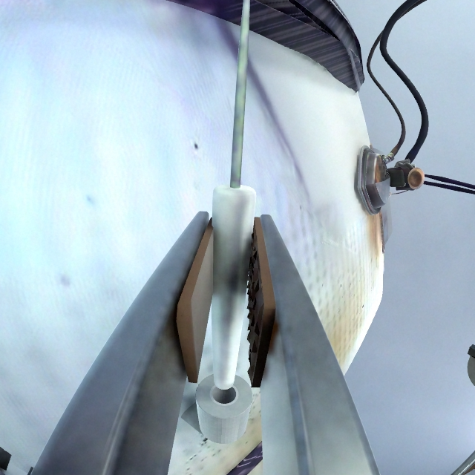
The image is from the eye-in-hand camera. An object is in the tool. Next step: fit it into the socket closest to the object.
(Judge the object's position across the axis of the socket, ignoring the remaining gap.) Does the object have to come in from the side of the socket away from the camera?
No

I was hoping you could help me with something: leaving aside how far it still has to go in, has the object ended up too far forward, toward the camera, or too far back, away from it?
forward

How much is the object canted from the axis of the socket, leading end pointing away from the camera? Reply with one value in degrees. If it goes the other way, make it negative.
1

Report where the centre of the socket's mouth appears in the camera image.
(224, 393)

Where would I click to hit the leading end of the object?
(223, 382)

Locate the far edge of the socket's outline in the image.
(224, 384)

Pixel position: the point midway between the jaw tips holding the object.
(232, 249)

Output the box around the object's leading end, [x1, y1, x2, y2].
[214, 375, 233, 390]

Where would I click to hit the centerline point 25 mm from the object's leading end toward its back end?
(225, 353)

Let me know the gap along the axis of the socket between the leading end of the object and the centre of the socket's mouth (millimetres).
15.2

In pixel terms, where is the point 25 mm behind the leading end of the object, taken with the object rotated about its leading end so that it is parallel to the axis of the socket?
(225, 352)

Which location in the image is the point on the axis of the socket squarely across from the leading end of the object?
(224, 379)

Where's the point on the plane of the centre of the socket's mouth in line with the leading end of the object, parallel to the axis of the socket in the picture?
(223, 397)
